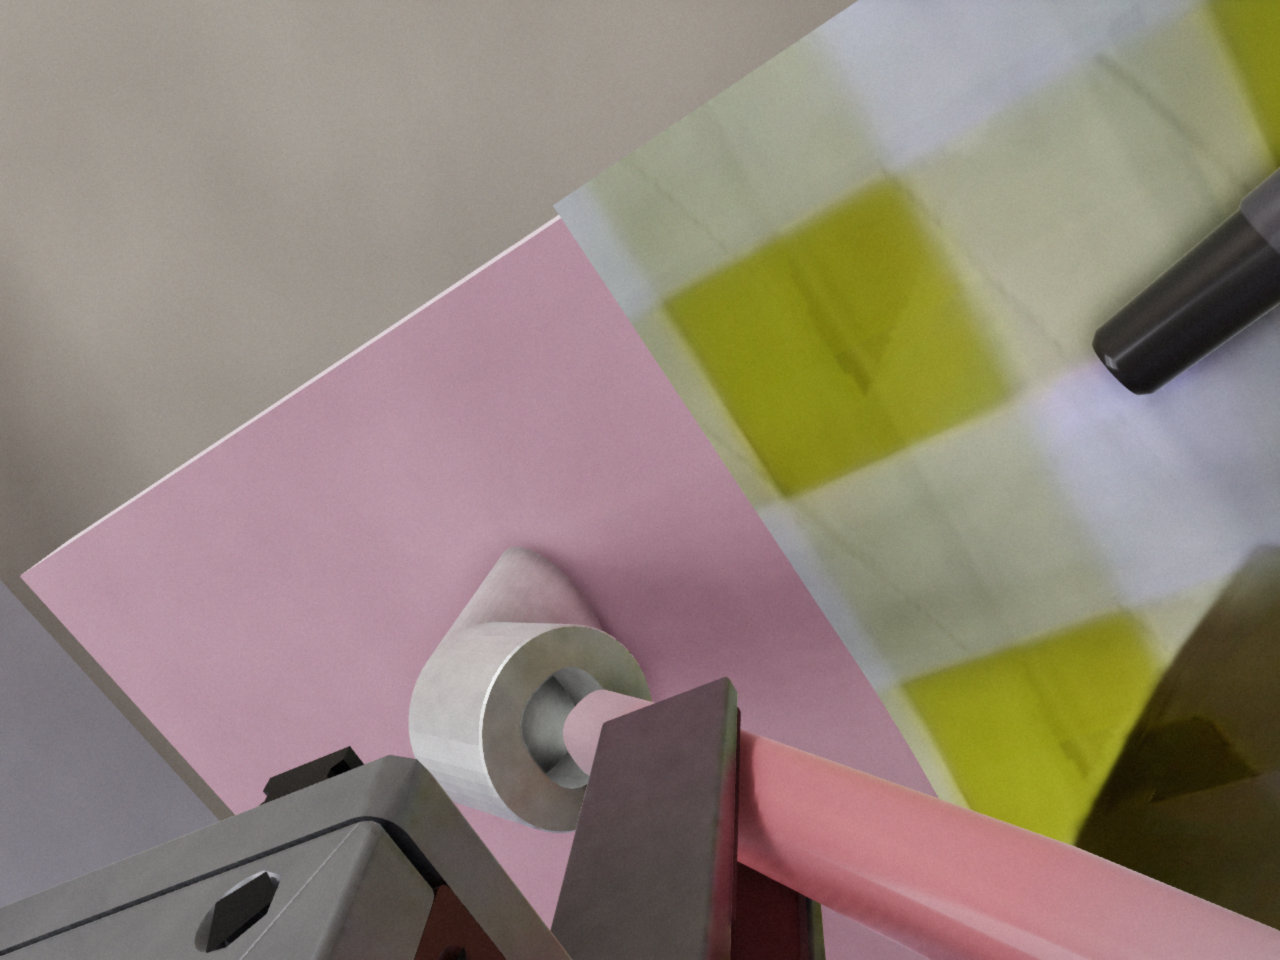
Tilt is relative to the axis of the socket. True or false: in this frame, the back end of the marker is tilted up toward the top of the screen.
False
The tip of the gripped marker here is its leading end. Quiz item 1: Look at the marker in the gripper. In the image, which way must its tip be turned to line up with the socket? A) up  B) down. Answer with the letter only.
B
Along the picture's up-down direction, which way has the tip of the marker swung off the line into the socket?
Upward
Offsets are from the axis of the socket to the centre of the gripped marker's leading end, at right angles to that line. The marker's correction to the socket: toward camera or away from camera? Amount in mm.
Away from camera, 2 mm.
